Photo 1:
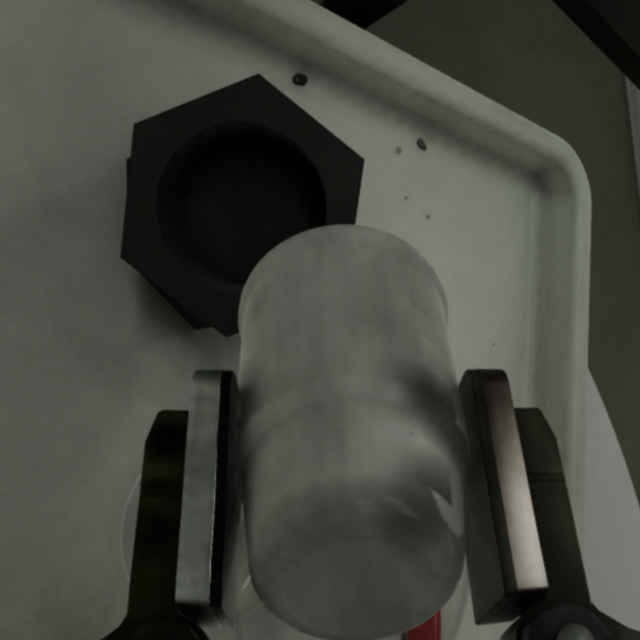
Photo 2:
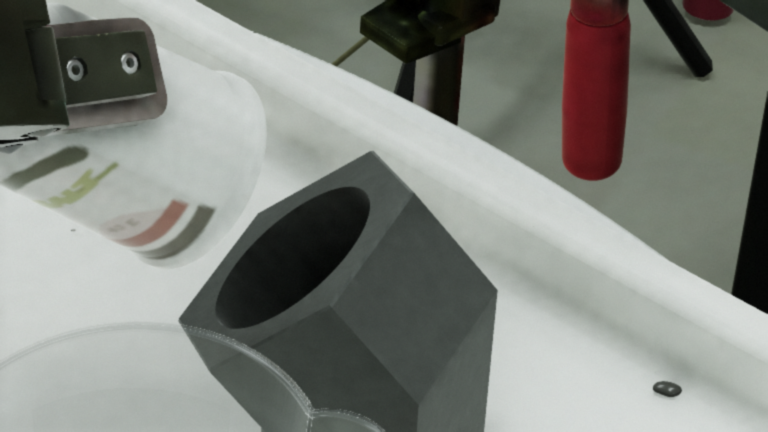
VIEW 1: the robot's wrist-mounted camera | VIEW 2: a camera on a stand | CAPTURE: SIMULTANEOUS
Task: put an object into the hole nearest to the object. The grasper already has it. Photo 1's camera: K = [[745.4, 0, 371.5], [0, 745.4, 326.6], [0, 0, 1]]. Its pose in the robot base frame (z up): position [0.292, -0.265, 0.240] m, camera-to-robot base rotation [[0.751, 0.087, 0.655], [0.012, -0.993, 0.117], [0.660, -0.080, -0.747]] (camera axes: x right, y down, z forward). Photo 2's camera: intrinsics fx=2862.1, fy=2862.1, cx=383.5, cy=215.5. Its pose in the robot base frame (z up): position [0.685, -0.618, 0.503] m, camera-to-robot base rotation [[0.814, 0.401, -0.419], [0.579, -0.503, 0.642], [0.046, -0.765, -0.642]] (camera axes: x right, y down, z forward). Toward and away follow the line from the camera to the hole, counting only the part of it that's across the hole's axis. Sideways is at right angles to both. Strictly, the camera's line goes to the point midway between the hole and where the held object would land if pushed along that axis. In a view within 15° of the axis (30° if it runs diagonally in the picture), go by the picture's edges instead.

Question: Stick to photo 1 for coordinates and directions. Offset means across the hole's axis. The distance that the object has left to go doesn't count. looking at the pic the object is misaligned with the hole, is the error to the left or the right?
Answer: to the right
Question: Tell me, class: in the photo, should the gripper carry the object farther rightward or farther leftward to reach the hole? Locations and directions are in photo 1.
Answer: It should carry it farther leftward.
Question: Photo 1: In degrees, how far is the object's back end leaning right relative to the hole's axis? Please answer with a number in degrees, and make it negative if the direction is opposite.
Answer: 1
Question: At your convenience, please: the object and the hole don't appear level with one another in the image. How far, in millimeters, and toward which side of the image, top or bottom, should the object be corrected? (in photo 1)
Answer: Toward the top, 24.0 mm
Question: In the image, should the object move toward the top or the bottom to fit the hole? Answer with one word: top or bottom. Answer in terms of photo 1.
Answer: top
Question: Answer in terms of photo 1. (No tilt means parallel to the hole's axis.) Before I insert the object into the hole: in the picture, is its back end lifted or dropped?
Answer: Dropped
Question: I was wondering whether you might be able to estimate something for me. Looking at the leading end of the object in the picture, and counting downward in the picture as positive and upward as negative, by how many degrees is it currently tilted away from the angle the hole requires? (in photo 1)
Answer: -25°
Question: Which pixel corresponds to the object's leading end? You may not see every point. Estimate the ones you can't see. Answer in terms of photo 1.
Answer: (343, 317)
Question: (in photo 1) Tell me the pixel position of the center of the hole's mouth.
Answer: (241, 208)
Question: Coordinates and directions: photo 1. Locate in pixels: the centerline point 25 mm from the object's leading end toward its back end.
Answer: (347, 387)
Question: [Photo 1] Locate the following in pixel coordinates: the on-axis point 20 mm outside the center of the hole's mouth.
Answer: (231, 206)
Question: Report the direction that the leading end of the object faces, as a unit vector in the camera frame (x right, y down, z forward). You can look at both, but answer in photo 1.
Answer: [-0.06, -0.54, 0.84]
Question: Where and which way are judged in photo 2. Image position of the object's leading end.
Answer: (198, 172)
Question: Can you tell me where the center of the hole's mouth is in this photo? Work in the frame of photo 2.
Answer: (292, 256)
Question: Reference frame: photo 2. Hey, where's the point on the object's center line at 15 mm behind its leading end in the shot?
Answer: (144, 147)
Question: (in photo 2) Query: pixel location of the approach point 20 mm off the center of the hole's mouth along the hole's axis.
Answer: (238, 196)
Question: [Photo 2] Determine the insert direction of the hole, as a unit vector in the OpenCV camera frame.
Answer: [0.60, 0.69, 0.39]
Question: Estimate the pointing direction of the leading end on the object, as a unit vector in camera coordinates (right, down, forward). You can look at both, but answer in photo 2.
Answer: [0.71, 0.34, 0.62]
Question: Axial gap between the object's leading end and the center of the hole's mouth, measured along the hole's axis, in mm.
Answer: 43.9 mm
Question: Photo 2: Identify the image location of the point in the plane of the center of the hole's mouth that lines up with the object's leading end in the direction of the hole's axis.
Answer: (323, 312)
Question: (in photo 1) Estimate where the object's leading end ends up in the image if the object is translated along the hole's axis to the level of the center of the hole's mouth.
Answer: (342, 297)
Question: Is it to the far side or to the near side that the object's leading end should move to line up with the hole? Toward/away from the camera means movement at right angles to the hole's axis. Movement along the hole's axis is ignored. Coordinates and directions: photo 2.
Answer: far side
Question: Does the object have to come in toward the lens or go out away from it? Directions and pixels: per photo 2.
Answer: out
